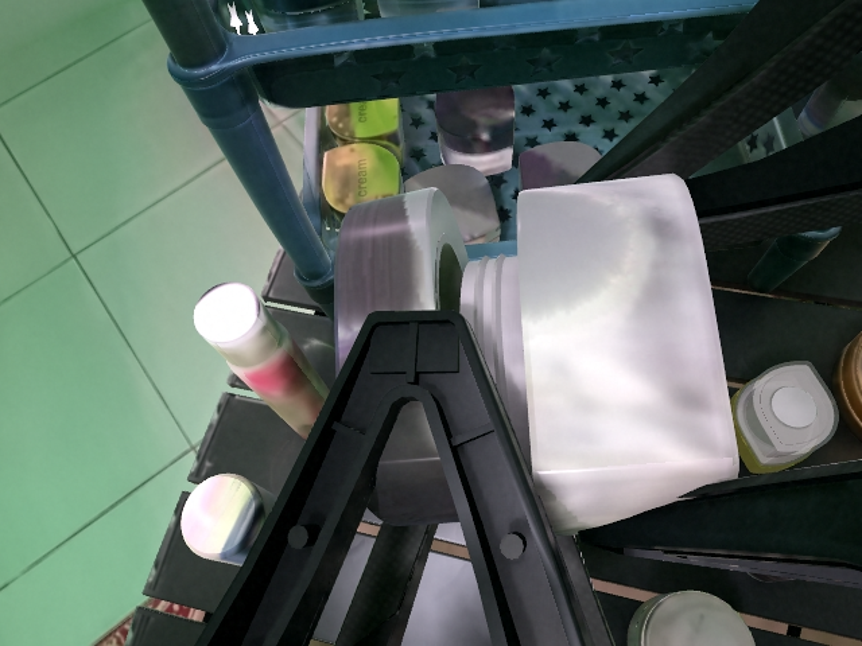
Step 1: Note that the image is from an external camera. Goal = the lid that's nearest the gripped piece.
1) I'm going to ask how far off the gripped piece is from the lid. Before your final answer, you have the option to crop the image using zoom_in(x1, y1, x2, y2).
zoom_in(360, 110, 770, 520)
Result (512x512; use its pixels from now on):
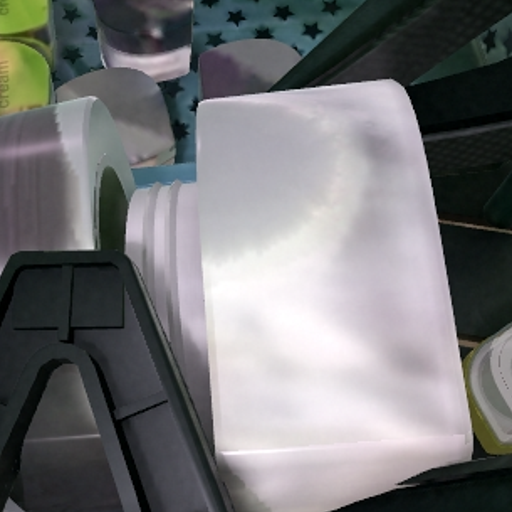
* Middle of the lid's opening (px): (132, 303)
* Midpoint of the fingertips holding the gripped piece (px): (287, 317)
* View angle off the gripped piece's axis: 81 degrees
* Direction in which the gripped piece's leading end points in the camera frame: [-0.97, 0.10, 0.23]
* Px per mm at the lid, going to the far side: 1.1
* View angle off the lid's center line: 82 degrees
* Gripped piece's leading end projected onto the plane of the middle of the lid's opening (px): (133, 324)
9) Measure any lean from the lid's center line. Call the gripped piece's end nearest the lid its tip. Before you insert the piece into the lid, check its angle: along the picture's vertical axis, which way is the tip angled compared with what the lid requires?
Up
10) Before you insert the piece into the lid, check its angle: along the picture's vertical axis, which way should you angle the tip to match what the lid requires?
Down
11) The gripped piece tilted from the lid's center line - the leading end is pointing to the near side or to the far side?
Far side
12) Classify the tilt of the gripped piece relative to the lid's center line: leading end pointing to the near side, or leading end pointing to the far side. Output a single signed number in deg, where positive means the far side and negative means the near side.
2
